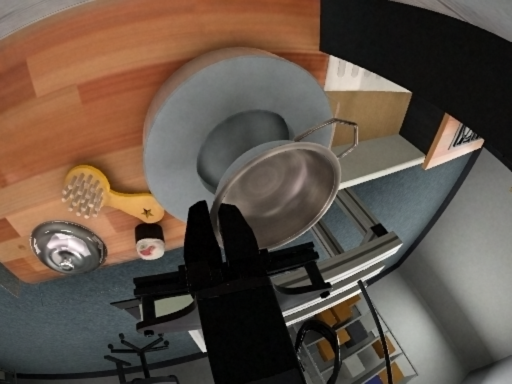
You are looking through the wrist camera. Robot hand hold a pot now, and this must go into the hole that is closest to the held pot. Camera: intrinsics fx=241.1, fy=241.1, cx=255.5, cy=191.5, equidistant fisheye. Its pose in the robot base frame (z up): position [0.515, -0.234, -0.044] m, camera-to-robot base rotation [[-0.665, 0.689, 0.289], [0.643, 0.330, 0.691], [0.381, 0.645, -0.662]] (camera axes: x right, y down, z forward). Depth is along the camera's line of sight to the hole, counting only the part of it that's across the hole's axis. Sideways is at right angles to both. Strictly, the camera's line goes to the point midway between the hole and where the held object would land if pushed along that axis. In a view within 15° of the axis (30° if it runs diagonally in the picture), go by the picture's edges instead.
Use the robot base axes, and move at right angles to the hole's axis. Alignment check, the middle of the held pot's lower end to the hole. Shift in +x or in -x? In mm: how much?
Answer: -x, 3.9 mm
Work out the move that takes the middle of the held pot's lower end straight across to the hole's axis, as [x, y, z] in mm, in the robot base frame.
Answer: [-3.9, -10.7, 0.0]
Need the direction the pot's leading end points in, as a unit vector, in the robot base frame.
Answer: [0.02, 0.00, -1.00]
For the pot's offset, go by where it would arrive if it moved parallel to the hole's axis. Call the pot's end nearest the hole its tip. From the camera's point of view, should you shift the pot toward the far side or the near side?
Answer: The near side
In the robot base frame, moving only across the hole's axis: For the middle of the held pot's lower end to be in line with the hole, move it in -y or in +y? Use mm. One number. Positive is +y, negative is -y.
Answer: -10.7
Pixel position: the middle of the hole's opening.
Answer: [249, 159]
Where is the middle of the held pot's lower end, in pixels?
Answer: [262, 179]
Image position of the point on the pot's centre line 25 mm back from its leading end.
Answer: [278, 202]
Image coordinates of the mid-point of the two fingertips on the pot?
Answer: [213, 214]
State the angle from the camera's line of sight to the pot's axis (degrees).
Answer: 47°
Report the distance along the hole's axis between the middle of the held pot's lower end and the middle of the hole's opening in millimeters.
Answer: 13.9 mm
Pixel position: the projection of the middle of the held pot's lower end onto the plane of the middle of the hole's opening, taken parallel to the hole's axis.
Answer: [255, 168]
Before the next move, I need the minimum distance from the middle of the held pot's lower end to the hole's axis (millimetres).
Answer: 11.4 mm
